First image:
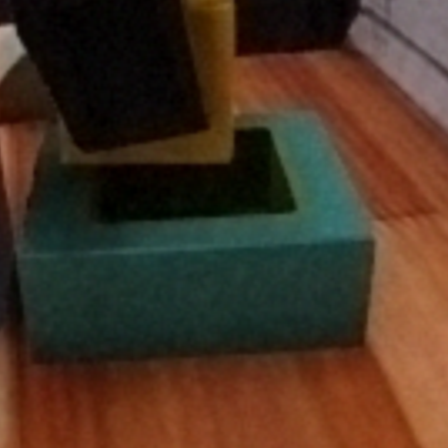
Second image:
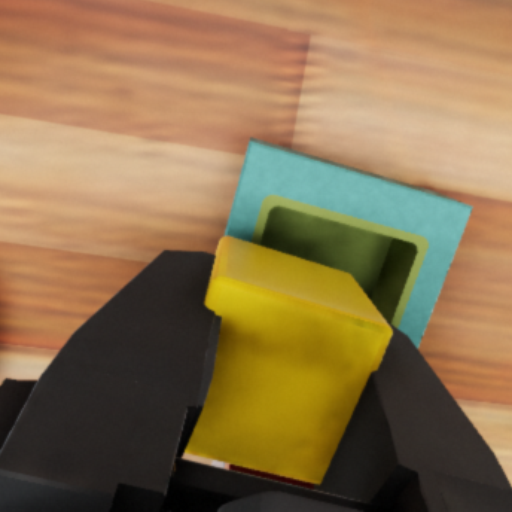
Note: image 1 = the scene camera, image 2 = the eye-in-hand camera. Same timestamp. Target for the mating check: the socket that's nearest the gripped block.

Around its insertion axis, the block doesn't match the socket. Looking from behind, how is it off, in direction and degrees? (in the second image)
Clockwise by 3°

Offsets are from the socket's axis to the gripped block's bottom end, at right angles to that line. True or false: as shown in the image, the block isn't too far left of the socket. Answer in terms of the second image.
False

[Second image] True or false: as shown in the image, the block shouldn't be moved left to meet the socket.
True

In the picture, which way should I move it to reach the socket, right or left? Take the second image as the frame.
right
